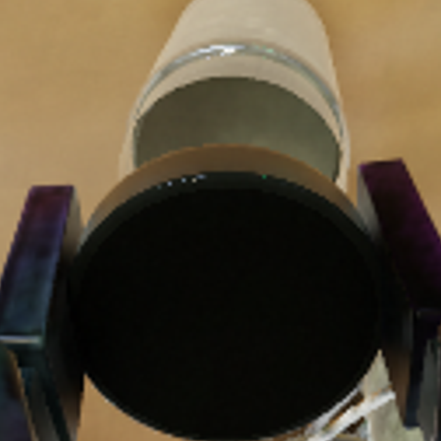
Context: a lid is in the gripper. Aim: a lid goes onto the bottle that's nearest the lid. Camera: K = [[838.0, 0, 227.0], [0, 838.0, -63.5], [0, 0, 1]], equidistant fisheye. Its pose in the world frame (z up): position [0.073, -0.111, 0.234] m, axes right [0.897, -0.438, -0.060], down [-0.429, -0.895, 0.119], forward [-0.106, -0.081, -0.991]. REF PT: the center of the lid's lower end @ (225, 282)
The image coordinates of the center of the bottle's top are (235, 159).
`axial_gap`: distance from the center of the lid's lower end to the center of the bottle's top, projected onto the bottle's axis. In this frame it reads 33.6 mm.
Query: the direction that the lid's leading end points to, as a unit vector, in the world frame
[-0.09, 0.00, -1.00]
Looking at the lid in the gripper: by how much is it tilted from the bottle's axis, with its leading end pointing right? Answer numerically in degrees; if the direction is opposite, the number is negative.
-4
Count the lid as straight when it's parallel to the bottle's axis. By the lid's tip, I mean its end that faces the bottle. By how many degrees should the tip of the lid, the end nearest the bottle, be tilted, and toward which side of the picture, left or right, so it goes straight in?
4° to the right
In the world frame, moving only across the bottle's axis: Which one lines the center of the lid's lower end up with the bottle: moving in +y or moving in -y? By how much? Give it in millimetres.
+y, 6.1 mm
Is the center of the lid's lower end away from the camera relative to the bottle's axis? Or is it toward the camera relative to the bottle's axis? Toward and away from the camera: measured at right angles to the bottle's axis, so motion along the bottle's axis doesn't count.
Away
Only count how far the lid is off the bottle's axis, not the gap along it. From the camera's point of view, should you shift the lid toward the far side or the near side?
The near side
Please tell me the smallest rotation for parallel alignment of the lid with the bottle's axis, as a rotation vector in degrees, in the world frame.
[0, -5, 0]
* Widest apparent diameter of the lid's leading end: 299 px
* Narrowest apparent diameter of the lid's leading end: 256 px
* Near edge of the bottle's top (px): (247, 64)
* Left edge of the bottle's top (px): (135, 146)
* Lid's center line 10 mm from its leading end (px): (226, 315)
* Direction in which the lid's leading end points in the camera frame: [-0.02, -0.08, 1.00]
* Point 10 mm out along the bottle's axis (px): (232, 181)
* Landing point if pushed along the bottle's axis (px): (236, 192)
